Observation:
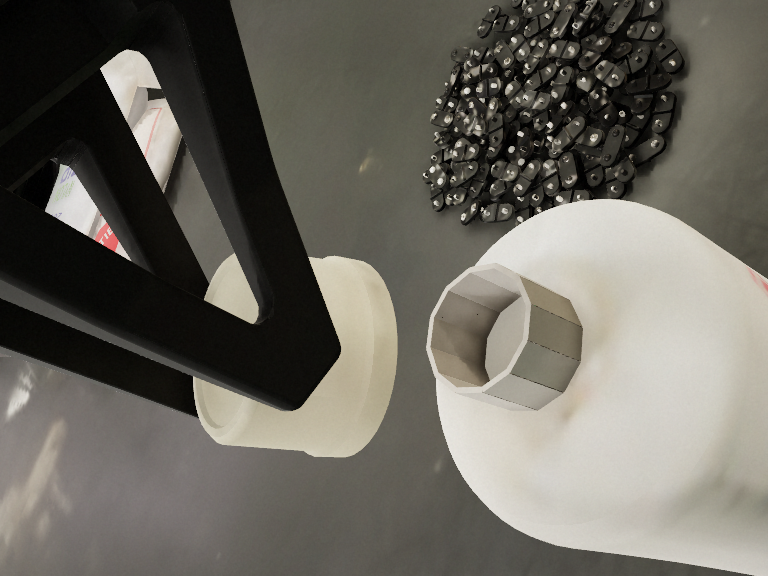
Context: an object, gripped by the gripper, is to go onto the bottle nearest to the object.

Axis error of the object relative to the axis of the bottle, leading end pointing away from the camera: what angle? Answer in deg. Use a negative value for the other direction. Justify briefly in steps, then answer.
Leading end at [346, 357]
10 mm back along its center line: [301, 351]
If it were straight, that would be at [306, 345]
The difference has a component of 4.0 px away from the camera
At about 2.98 px/mm, that's 4.0 / 2.98 = 1.3 mm
Its rear end leans asin(1.3 / 10) = 7° that way, so its leading end points toward the camera
Answer: -7

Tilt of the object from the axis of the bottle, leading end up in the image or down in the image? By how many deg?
Up, 10°

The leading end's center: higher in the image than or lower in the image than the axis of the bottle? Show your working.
Leading end at [346, 357], bottle at [475, 327]
Gap along the axis ≈ 38.2 mm
Pushed straight on, it lands at [470, 396]
Its miss has a component of 66.6 px down in the image
Scale that way ≈ 4.28 px/mm
Offset = 66.6 / 4.28 = 15.6 mm
Answer: Lower

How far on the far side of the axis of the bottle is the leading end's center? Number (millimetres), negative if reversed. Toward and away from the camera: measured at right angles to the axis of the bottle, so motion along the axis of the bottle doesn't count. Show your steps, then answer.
Leading end at [346, 357], bottle at [475, 327]
Gap along the axis ≈ 38.2 mm
Pushed straight on, it lands at [470, 396]
Its miss has a component of 18.0 px toward the camera
Scale that way ≈ 3.14 px/mm
Offset = 18.0 / 3.14 = 5.7 mm
Answer: -5.7
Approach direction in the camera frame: [0.72, 0.29, 0.63]
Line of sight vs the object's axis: 61°
